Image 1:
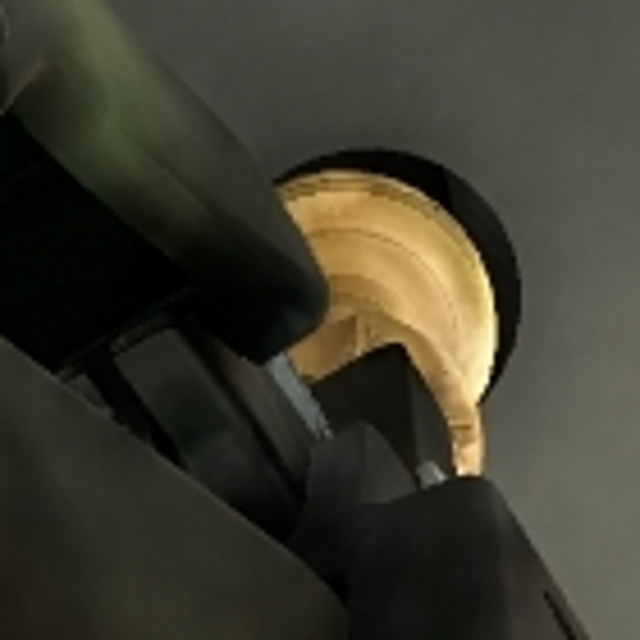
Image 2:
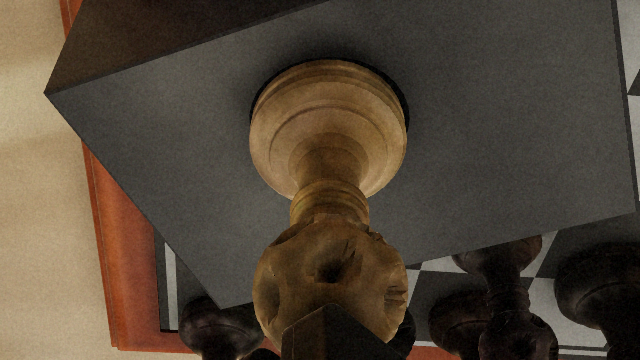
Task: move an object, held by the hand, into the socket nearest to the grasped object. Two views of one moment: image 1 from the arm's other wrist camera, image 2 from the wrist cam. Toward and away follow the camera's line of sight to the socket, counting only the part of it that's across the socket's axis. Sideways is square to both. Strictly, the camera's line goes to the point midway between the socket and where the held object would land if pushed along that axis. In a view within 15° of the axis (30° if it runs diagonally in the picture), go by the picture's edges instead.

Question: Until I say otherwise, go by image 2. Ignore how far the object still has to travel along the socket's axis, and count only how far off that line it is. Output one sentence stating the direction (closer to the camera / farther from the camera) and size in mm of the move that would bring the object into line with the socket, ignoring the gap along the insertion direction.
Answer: Move it 2.7 mm farther from the camera.
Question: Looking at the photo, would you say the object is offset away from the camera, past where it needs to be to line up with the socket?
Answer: No
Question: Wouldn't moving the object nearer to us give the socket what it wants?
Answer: No
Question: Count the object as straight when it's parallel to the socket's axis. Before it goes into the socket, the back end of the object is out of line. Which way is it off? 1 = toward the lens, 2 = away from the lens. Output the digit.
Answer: 1
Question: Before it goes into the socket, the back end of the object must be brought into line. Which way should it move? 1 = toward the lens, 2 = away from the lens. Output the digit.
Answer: 2
